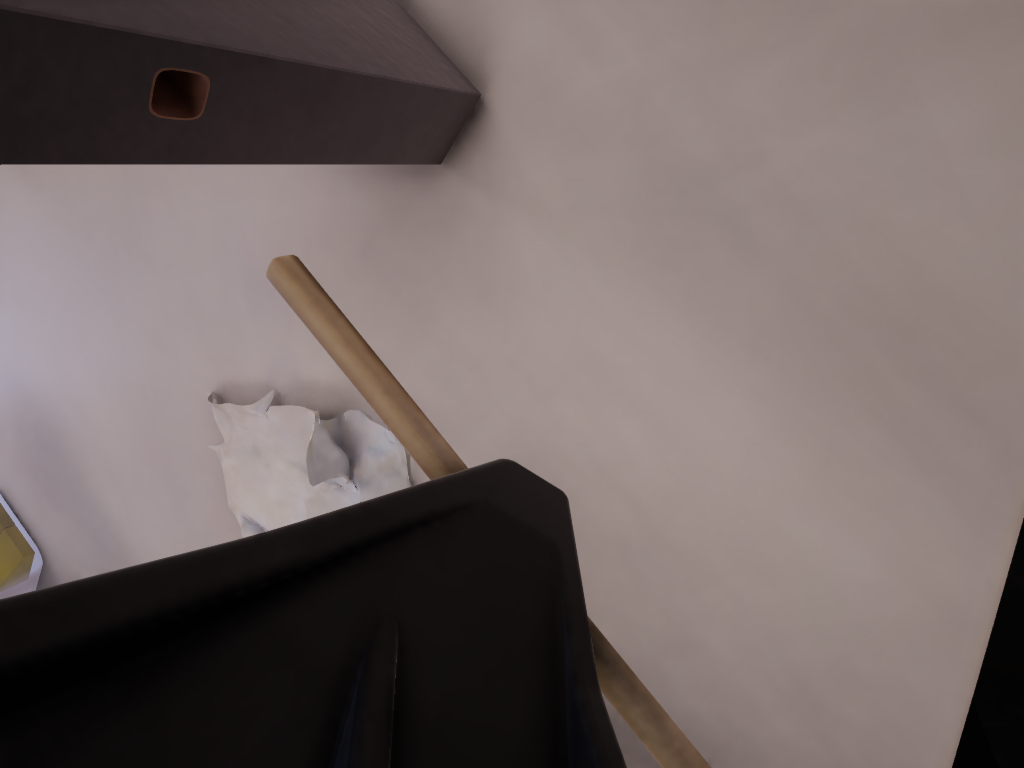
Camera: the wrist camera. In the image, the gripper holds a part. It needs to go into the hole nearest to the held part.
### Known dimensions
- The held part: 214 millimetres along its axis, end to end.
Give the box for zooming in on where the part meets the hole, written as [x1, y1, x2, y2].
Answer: [20, 0, 490, 470]
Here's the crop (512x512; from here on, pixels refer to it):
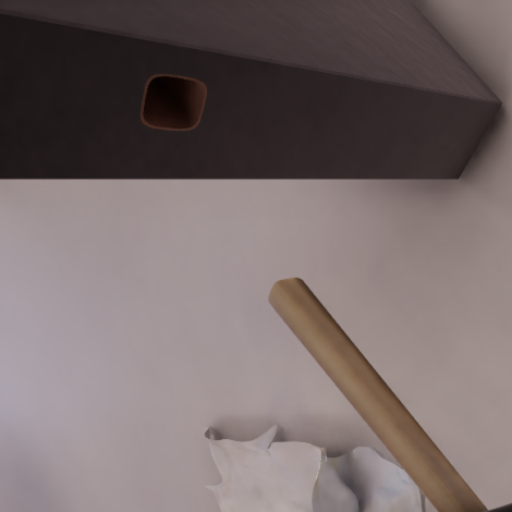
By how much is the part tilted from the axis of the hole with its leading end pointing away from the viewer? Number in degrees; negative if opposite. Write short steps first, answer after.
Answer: If it were straight, the part would be seen about 59° from end-on
It's seen about 61° from end-on
Its back end leans 61 - 59 = 2° away from the viewer, so its leading end points toward the viewer
So: -2
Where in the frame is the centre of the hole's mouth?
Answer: (174, 103)
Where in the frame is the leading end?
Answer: (283, 288)
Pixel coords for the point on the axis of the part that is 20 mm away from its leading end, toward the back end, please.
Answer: (380, 408)
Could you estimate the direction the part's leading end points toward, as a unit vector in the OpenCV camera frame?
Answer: [-0.64, -0.77, 0.07]
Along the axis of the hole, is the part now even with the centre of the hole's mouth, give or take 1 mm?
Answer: no
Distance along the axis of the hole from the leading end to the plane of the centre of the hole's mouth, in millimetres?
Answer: 30.9 mm
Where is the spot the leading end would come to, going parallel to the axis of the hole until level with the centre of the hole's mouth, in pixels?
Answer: (147, 118)
